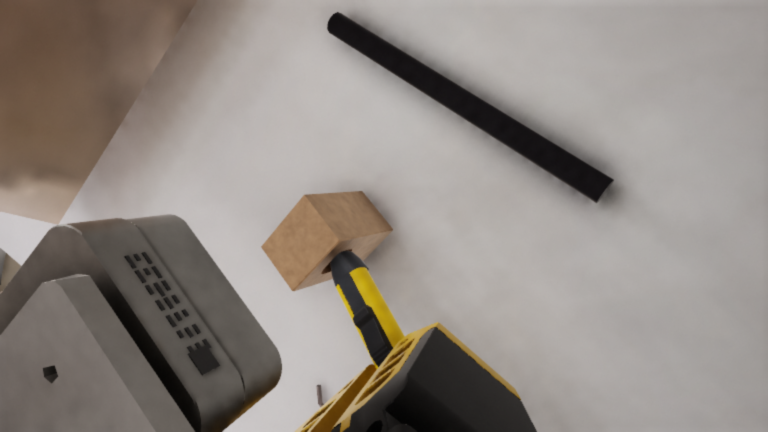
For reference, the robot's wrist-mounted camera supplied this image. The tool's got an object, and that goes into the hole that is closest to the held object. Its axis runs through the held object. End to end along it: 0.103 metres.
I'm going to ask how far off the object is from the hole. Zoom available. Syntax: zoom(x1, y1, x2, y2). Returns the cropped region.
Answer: zoom(280, 210, 440, 370)
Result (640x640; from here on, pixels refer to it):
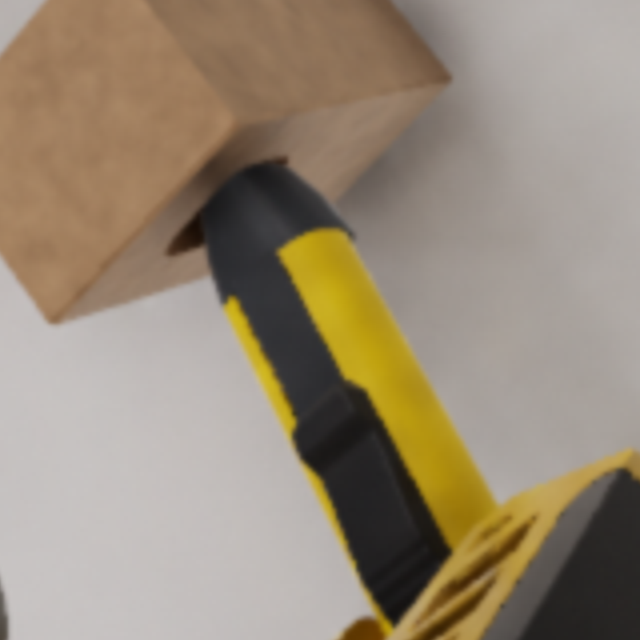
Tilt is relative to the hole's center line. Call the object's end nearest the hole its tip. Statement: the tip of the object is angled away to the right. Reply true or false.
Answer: true
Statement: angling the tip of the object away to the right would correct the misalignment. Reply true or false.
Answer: false
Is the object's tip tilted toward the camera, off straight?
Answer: No.
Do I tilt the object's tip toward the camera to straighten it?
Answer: Yes.
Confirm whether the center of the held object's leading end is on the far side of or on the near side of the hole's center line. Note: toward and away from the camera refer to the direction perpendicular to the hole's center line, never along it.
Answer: near side
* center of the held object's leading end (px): (244, 188)
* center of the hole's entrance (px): (226, 206)
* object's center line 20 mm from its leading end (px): (333, 356)
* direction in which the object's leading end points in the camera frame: [-0.46, -0.76, 0.46]
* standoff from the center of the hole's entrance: 2.2 mm
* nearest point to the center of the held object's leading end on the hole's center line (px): (239, 223)
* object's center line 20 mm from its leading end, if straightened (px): (365, 347)
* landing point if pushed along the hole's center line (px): (231, 171)
